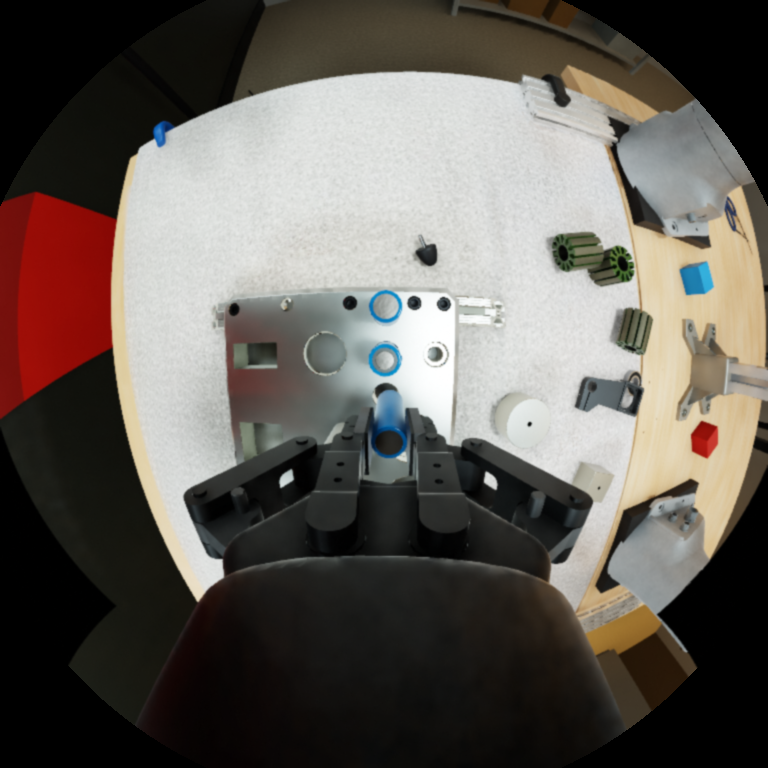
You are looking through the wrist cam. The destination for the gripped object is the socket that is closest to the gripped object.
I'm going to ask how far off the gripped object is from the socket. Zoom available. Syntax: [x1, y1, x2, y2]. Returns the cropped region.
[340, 360, 440, 460]
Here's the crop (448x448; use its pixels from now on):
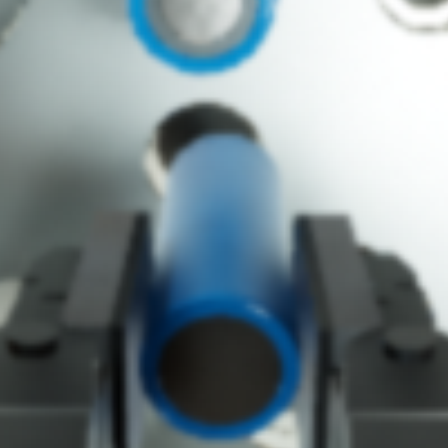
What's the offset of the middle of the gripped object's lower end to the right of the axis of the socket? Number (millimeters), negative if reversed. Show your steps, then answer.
Leading end at (224, 188), socket at (205, 161)
Gap along the axis ≈ 6.8 mm
Pushed straight in, it lands at (224, 178)
Its miss has a component of 18.2 px to the right
Scale that way ≈ 6.22 px/mm
Offset = 18.2 / 6.22 = 2.9 mm
Answer: 2.9
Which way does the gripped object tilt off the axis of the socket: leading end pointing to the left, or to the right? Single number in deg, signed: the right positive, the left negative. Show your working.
Leading end at (224, 188)
50 mm back along its center line: (221, 321)
If it were straight, that would be at (227, 281)
The difference has a component of 5.8 px to the left
At about 8.39 px/mm, that's 5.8 / 8.39 = 0.7 mm
Its back end leans asin(0.7 / 50) = 1° that way, so its leading end points to the right
Answer: 1
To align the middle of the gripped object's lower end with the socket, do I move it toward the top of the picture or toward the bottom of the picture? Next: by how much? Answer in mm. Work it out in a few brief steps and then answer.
Leading end at (224, 188), socket at (205, 161)
Gap along the axis ≈ 6.8 mm
Pushed straight in, it lands at (224, 178)
Its miss has a component of 17.0 px toward the bottom of the picture
Scale that way ≈ 6.08 px/mm
Offset = 17.0 / 6.08 = 2.8 mm
Answer: 2.8 mm up
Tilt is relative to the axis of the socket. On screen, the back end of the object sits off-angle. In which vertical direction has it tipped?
Down
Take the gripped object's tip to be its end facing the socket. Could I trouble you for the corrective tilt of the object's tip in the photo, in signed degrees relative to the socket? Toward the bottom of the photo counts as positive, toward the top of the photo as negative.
+6°
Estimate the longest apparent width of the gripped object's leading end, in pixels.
116
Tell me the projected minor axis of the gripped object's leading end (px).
109
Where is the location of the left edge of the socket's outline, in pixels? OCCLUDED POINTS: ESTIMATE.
(147, 161)
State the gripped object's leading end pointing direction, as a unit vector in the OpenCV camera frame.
[0.03, -0.26, 0.96]
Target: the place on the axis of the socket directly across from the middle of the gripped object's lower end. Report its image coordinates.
(205, 170)
